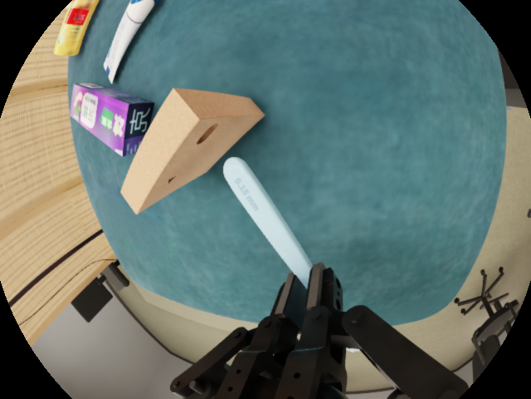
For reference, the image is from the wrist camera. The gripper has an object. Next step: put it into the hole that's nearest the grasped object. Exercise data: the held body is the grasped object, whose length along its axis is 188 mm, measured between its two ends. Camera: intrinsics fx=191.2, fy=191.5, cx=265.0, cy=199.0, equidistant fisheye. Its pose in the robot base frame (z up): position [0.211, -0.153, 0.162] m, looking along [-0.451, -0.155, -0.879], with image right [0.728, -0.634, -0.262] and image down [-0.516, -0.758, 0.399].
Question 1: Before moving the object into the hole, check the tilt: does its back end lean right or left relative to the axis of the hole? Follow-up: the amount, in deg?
left, 7 degrees
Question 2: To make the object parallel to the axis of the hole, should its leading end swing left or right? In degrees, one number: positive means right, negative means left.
-7
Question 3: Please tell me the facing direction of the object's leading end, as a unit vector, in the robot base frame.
[0.11, 0.99, -0.06]
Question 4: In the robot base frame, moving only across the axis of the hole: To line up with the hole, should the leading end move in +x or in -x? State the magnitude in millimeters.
+x, 3.2 mm
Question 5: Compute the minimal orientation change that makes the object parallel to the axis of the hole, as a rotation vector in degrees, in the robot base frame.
[3, 0, 6]
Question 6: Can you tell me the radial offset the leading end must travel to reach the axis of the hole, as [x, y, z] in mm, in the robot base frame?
[3.2, 0.0, 6.4]
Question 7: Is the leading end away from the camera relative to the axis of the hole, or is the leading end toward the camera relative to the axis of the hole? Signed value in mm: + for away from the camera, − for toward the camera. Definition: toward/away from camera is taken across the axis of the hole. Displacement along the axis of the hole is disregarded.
7.1
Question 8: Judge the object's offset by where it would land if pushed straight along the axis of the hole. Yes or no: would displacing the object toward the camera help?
Yes
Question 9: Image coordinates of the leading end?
[228, 158]
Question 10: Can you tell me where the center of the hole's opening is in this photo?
[207, 134]
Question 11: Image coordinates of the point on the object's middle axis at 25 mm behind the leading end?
[253, 197]
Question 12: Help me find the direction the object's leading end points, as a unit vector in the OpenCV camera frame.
[-0.54, -0.83, -0.15]
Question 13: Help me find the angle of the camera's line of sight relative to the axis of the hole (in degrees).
73 degrees
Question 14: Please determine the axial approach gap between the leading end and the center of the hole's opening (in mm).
16.4 mm
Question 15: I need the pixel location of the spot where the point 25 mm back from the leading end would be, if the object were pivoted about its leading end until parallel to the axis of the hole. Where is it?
[257, 193]
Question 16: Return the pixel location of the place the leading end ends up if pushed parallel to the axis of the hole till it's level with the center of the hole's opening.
[209, 136]
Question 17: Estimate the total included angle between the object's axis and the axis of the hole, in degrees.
7 degrees
